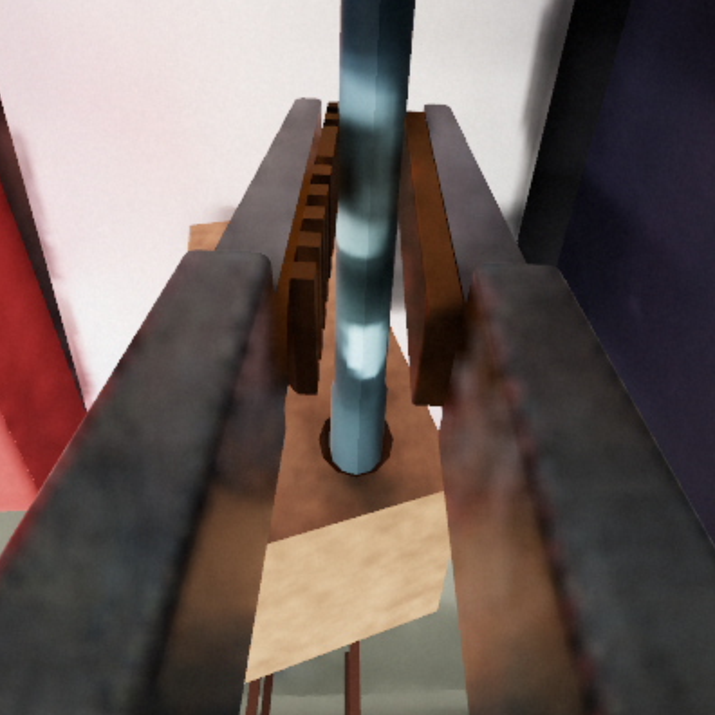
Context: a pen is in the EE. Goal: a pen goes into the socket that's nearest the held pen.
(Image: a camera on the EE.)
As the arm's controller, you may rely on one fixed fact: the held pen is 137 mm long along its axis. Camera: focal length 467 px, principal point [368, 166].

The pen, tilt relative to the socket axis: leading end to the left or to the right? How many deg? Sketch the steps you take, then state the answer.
Leading end at [356, 452]
50 mm back along its center line: [365, 259]
If it were straight, that would be at [367, 261]
The difference has a component of 1.9 px to the left
At about 5.93 px/mm, that's 1.9 / 5.93 = 0.3 mm
Its back end leans asin(0.3 / 50) = 0° that way
So: 0°
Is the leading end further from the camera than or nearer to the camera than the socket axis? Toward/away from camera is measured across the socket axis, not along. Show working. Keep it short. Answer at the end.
Leading end at [356, 452], socket at [356, 438]
Gap along the axis ≈ 1.9 mm
Pushed straight in, it lands at [355, 457]
Its miss has a component of 18.9 px nearer to the camera
Scale that way ≈ 4.43 px/mm
Offset = 18.9 / 4.43 = 4.3 mm
So: nearer
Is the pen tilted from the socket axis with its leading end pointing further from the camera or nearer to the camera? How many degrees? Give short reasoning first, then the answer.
If it were straight, the pen would be seen about 33° from end-on
It's seen about 34° from end-on
Its back end leans 34 - 33 = 1° further from the camera, so its leading end points nearer to the camera
So: nearer, 1°
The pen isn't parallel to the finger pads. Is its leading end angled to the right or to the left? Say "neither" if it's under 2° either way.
neither
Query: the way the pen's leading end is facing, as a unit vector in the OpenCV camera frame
[-0.04, 0.91, 0.42]
